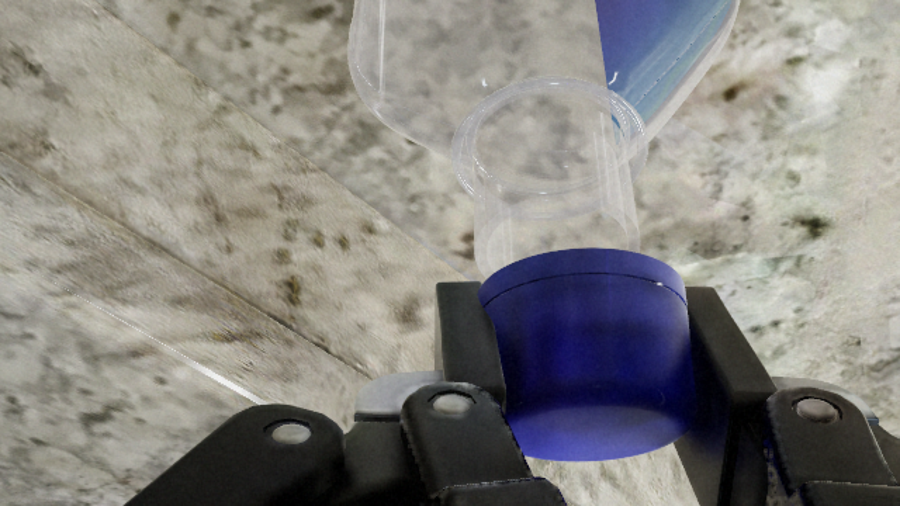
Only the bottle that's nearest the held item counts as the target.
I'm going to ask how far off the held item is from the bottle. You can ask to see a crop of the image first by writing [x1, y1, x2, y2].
[360, 86, 780, 506]
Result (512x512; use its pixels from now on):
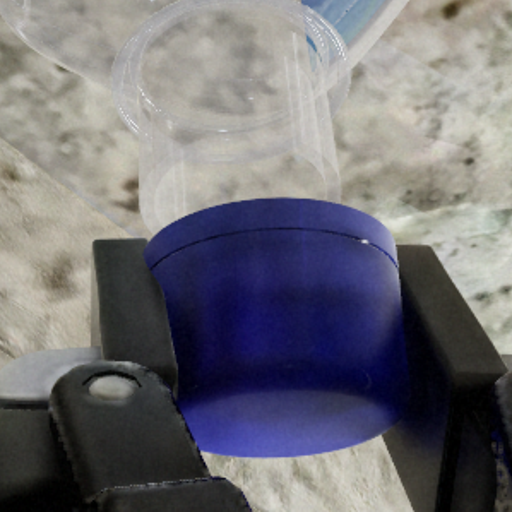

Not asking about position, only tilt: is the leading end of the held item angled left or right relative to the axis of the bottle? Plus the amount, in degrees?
Right, 1.3°

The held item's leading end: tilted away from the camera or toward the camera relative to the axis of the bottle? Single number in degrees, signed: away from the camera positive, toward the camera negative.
-12.1

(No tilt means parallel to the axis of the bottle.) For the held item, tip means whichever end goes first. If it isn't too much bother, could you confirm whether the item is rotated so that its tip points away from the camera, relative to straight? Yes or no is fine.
No

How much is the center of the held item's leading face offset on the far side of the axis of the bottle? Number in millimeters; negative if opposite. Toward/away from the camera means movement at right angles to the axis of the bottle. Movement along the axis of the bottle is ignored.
4

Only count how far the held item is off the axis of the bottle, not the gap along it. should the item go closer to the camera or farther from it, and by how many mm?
closer to the camera, 4 mm
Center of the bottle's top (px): (239, 201)
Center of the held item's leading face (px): (267, 255)
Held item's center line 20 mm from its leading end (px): (278, 409)
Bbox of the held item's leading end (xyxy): [142, 196, 394, 305]
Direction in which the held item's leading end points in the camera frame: [-0.01, -0.88, 0.47]
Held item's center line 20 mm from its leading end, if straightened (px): (280, 393)
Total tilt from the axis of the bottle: 12.2°
